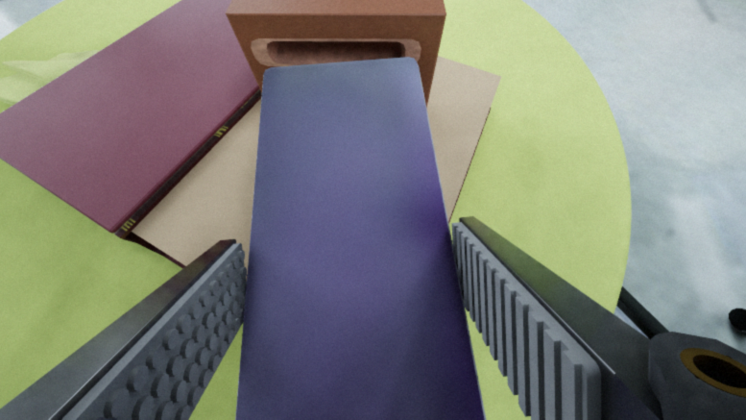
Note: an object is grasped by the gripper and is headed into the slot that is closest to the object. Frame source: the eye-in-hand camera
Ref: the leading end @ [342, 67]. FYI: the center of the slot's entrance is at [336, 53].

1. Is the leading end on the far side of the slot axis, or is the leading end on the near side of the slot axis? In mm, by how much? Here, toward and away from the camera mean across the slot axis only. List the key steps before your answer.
Leading end at [342, 67], slot at [336, 53]
Gap along the axis ≈ 16.7 mm
Pushed straight in, it lands at [344, 41]
Its miss has a component of 12.5 px to the near side
Scale that way ≈ 1.79 px/mm
Offset = 12.5 / 1.79 = 7.0 mm
So: near side, 7.0 mm
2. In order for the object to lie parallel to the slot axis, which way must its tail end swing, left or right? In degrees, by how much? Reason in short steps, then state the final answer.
Leading end at [342, 67]
50 mm back along its center line: [348, 182]
If it were straight, that would be at [331, 173]
The difference has a component of 19.0 px right
At about 3.0 px/mm, that's 19.0 / 3.0 = 6.3 mm
Its tail end leans asin(6.3 / 50) = 7° that way, so its leading end points left
So: left, 7 degrees
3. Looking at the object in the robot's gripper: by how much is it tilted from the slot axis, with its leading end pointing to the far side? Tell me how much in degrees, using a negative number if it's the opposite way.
-8
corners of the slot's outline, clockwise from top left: [263, 41], [406, 41], [404, 64], [272, 64]
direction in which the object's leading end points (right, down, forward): [-0.10, -0.90, 0.42]
